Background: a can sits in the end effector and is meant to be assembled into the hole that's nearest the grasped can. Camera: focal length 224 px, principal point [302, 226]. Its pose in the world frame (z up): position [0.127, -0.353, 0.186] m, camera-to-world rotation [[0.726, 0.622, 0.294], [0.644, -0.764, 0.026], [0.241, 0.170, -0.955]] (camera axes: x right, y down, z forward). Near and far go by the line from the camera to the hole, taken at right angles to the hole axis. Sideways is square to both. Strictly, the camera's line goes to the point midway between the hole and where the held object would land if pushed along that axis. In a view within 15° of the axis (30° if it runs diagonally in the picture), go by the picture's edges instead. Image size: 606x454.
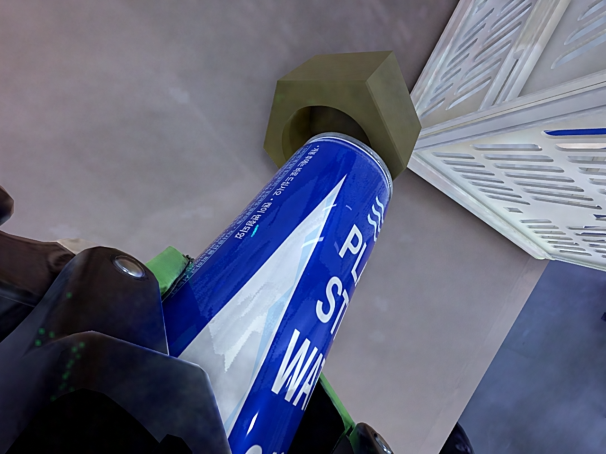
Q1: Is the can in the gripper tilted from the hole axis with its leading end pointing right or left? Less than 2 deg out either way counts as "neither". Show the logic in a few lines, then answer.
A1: Leading end at [340, 181]
50 mm back along its center line: [290, 257]
If it were straight, that would be at [292, 258]
The difference has a component of 2.2 px left
At about 2.59 px/mm, that's 2.2 / 2.59 = 0.8 mm
Its tail end leans asin(0.8 / 50) = 1° that way, so its leading end points right
Answer: neither

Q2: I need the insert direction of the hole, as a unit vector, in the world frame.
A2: [0.06, 0.85, -0.52]

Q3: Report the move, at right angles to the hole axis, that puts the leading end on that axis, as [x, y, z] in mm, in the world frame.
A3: [-12.8, -4.2, -8.2]

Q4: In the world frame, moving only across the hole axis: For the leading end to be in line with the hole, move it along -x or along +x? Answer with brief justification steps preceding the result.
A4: Move right ≈ -14.7 mm, along [0.96, 0.09, 0.25]
Move farther from the camera ≈ 5.4 mm, along [0.26, -0.52, -0.81]
x: -14.7 × 0.96 + 5.4 × 0.26 = -12.7 mm
Answer: -x

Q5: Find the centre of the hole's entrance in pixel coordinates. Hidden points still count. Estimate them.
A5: [323, 157]

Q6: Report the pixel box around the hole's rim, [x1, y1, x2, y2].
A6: [281, 105, 373, 196]

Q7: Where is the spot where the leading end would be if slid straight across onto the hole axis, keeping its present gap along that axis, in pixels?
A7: [313, 171]

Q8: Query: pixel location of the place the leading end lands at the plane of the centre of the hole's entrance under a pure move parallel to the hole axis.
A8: [350, 166]
